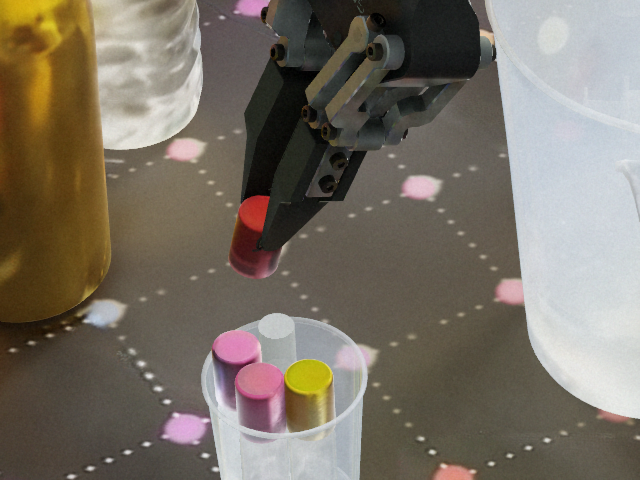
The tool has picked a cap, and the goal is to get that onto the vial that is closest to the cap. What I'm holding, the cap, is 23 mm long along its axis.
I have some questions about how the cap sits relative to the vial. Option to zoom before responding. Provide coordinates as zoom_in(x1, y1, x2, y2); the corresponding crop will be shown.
zoom_in(130, 150, 380, 400)
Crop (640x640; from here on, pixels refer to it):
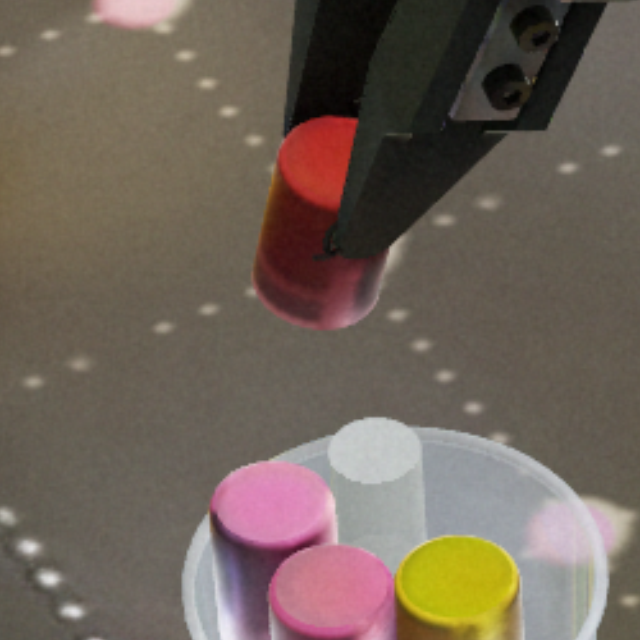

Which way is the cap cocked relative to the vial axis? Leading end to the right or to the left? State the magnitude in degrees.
left, 11°
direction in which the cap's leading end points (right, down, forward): [-0.17, 0.67, 0.72]
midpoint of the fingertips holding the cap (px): [328, 212]
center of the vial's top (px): [374, 450]
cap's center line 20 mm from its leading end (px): [338, 177]

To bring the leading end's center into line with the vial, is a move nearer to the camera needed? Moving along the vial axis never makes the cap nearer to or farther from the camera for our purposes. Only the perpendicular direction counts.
no

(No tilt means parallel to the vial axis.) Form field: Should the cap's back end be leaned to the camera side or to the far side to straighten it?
The back end should be leaned 5° to the far side.

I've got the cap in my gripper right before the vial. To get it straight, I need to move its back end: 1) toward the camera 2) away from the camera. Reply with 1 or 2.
2
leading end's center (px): [315, 282]
